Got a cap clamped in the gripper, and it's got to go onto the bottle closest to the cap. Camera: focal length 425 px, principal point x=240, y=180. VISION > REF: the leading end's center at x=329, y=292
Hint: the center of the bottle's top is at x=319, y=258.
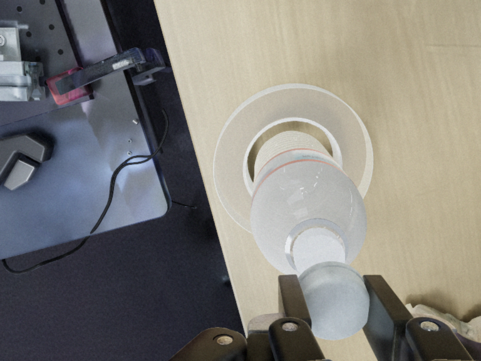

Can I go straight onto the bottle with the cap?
Not yet. Tilt the cap's rear end 5° closer to the camera, pivoting on its leading end. Move the cap 3.8 mm closer to the camera. Then push it straight on.
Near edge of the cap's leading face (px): x=319, y=262
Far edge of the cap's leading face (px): x=337, y=321
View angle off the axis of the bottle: 26°
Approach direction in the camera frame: [0.05, -0.25, 0.97]
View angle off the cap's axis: 35°
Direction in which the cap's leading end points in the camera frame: [0.02, -0.33, 0.94]
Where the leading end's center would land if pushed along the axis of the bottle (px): x=321, y=266
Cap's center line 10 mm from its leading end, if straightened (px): x=333, y=306
